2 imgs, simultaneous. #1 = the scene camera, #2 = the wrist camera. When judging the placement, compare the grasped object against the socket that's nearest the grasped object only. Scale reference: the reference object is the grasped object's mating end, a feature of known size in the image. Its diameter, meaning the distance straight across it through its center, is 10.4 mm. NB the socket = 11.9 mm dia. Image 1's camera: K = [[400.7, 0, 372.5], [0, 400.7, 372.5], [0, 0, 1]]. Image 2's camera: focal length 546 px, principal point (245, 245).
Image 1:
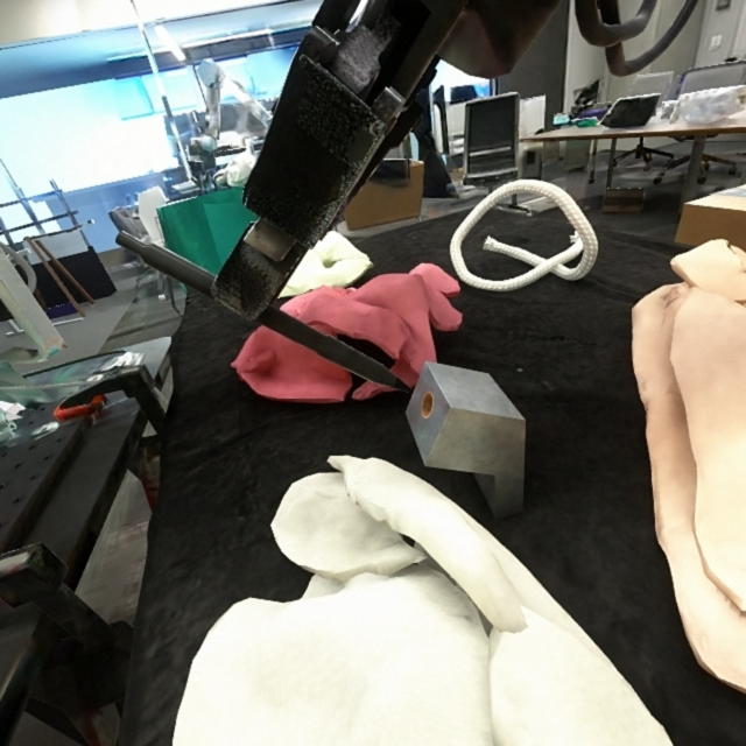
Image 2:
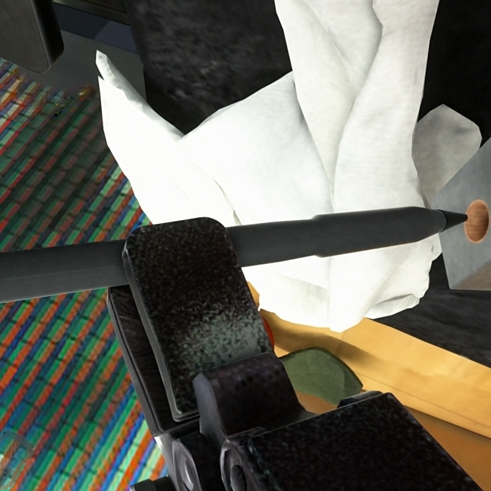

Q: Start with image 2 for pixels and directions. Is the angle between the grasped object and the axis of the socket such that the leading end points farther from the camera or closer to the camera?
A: farther

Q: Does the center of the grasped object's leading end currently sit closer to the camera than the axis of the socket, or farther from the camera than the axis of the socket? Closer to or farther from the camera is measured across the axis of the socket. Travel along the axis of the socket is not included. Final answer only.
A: closer

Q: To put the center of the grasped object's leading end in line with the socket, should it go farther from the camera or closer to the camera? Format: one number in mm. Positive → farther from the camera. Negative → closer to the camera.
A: 7

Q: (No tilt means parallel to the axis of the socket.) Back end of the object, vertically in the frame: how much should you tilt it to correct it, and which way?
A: 8°, up

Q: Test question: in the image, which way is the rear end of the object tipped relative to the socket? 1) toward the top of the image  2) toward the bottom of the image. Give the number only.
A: 2
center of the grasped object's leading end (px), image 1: (410, 390)
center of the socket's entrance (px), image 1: (427, 404)
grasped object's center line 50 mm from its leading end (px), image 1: (321, 343)
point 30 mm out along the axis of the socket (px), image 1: (369, 394)
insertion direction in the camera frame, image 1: [0.95, 0.18, 0.26]
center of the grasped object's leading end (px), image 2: (465, 217)
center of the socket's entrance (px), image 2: (476, 221)
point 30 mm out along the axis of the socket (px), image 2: (383, 215)
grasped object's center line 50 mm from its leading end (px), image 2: (316, 236)
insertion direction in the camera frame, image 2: [0.98, 0.05, 0.17]
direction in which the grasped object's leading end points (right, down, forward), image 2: [0.91, -0.12, 0.40]
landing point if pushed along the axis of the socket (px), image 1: (425, 393)
